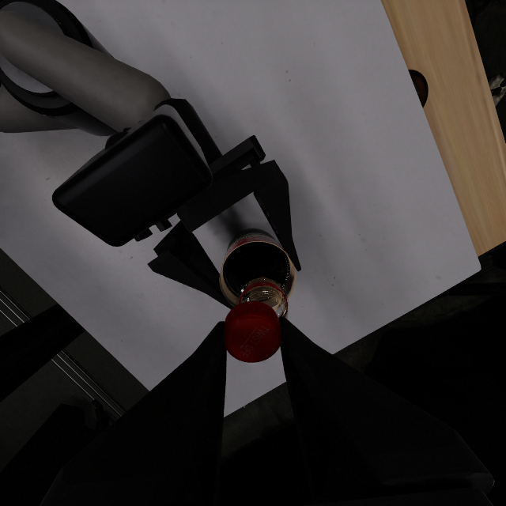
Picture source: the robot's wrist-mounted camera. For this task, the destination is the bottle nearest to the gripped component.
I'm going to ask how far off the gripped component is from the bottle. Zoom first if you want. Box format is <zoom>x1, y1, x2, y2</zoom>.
<zoom>180, 260, 290, 370</zoom>
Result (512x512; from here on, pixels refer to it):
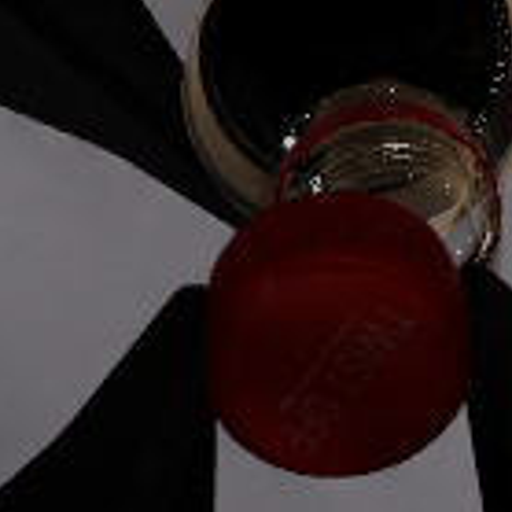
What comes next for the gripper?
Tilt the gripped component's rear end 2.3° nearer to the camera, pivoting on its leading end. Shift the gripped component 7.6 mm to the right and 2.2 mm nearer to the camera. Then slide it straight on.
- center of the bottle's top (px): [395, 270]
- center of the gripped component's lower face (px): [334, 301]
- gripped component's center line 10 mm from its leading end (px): [339, 358]
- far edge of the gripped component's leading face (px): [348, 405]
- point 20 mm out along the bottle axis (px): [417, 382]
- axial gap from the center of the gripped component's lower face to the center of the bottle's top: 1.2 mm
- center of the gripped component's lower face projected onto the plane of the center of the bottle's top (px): [333, 295]
